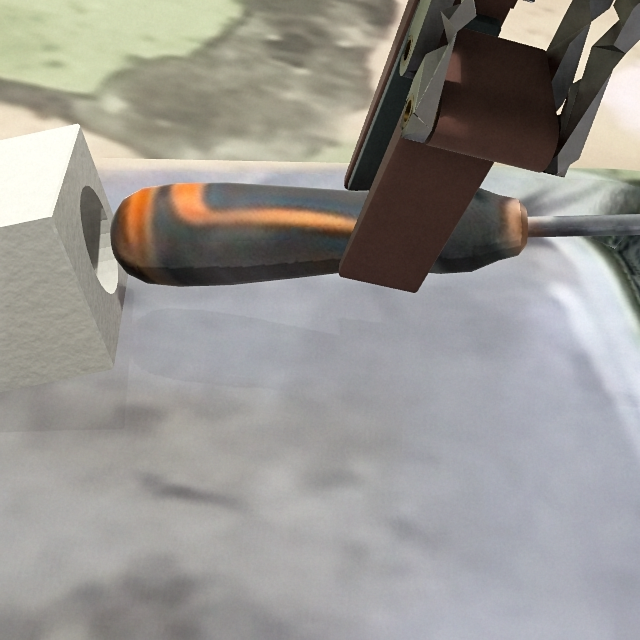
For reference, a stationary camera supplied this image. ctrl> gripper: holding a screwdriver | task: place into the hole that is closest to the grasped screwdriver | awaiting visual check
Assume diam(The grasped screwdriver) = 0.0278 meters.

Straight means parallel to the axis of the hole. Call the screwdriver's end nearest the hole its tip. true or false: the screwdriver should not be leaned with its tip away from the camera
true

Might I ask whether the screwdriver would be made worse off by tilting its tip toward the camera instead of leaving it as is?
No

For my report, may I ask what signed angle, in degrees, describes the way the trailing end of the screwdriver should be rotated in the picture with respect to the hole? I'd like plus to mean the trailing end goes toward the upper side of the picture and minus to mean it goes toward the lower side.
+10°

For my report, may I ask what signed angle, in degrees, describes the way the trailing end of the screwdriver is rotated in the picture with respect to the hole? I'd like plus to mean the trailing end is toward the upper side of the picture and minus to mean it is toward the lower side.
-10°
